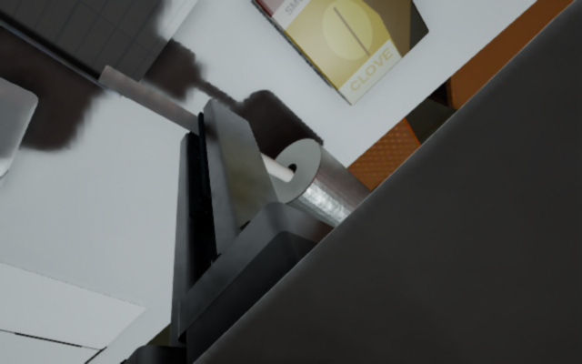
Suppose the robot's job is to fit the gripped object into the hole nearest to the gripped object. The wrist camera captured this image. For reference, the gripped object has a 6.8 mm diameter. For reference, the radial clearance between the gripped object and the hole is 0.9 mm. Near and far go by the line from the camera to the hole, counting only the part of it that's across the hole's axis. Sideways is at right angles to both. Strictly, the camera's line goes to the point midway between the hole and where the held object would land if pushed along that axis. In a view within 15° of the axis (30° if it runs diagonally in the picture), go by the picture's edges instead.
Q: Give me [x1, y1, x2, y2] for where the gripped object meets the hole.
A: [240, 130, 340, 230]
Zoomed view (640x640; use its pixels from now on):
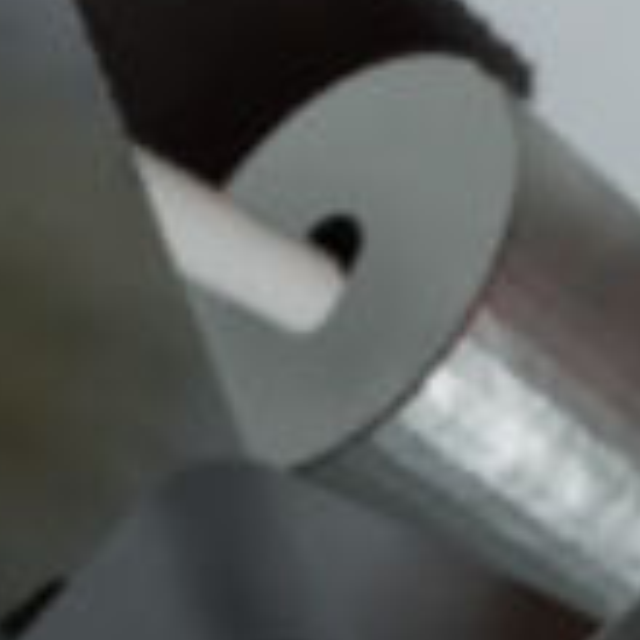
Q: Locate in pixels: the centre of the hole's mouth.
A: [323, 258]
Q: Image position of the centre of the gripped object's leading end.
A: [315, 295]
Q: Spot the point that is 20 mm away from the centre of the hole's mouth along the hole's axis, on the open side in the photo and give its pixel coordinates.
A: [154, 130]
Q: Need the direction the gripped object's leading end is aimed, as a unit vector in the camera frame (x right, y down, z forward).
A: [0.73, 0.39, 0.55]
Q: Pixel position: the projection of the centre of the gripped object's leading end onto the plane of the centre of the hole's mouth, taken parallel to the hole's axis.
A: [356, 326]
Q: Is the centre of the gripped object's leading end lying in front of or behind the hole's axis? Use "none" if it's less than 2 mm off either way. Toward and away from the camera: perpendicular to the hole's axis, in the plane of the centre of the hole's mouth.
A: In front
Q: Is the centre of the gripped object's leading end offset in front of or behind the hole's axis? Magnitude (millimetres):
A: In front, 10 mm
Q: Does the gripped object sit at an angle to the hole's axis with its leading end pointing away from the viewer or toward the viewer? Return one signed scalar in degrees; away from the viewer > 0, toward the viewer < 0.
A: -0.9
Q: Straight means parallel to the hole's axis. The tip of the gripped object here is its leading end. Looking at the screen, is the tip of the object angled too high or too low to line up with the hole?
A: Too high
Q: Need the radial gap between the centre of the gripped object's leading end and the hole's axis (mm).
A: 10 mm
